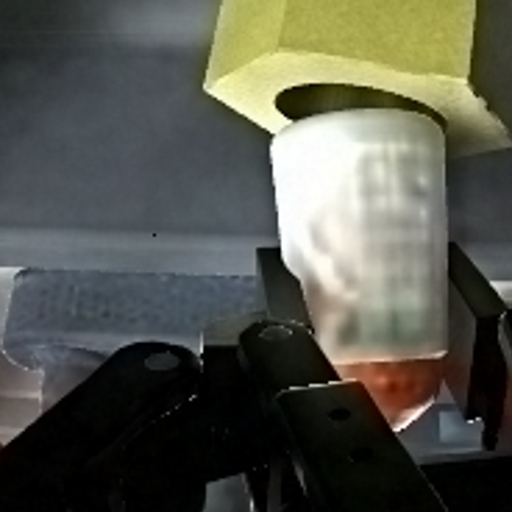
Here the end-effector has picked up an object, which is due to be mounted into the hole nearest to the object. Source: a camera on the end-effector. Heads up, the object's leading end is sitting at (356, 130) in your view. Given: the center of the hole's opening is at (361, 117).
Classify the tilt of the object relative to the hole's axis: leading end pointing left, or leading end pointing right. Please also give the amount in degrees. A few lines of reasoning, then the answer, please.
Leading end at (356, 130)
50 mm back along its center line: (371, 380)
If it were straight, that would be at (311, 377)
The difference has a component of 60.0 px right
At about 5.13 px/mm, that's 60.0 / 5.13 = 11.7 mm
Its tail end leans asin(11.7 / 50) = 14° that way, so its leading end points left
=> left, 14°

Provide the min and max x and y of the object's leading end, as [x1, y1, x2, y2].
[272, 104, 439, 152]

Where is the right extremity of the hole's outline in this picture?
(448, 132)

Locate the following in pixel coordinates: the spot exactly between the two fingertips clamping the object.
(353, 289)

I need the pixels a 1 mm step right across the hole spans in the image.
4.8

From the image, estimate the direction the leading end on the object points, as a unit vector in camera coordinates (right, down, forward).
[-0.03, -0.98, 0.17]

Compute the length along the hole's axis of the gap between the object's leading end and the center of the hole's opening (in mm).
3.8 mm

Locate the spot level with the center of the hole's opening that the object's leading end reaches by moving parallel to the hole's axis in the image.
(359, 113)
